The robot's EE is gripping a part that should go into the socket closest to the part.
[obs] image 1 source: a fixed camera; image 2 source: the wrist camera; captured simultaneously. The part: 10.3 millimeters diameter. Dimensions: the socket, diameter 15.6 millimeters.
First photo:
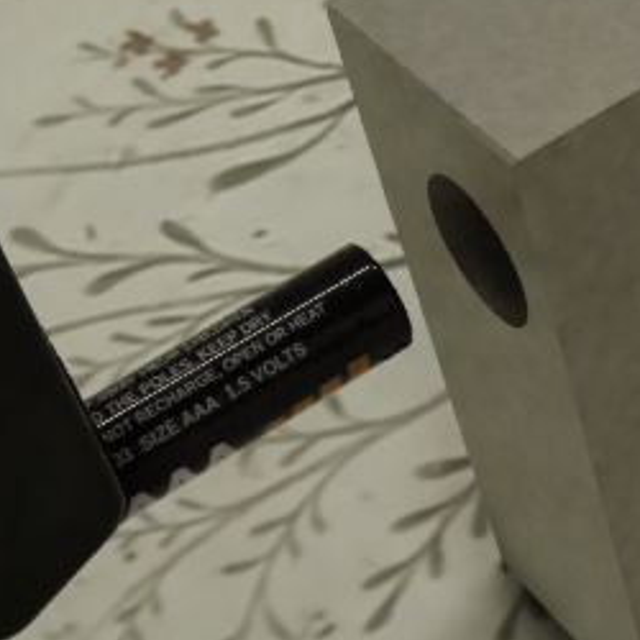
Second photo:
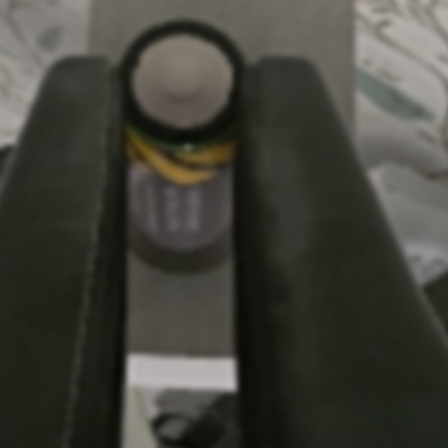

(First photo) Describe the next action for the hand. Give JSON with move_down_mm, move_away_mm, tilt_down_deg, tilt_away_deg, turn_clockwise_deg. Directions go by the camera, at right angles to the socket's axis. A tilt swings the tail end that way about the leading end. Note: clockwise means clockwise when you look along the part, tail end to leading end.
{"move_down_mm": 1.1, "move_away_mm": 1.1, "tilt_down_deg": 0, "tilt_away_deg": 0, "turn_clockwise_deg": 0}
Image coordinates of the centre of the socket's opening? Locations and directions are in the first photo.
(476, 251)
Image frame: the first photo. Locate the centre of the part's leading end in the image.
(385, 290)
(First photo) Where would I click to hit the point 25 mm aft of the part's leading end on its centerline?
(130, 445)
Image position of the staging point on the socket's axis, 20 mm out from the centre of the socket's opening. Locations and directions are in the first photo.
(282, 367)
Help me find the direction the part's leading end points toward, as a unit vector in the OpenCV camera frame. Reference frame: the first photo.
[0.80, -0.48, 0.35]
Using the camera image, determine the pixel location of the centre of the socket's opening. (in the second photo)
(184, 206)
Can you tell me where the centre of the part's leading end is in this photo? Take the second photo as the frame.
(182, 203)
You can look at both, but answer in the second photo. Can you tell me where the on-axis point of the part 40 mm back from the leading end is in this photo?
(182, 93)
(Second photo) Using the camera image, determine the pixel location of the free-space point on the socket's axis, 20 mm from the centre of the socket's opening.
(184, 165)
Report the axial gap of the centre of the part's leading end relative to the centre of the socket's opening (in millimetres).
9 mm
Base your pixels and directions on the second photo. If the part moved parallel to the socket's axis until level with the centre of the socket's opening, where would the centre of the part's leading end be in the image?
(182, 220)
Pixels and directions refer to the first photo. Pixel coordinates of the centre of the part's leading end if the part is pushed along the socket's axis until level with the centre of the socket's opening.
(473, 238)
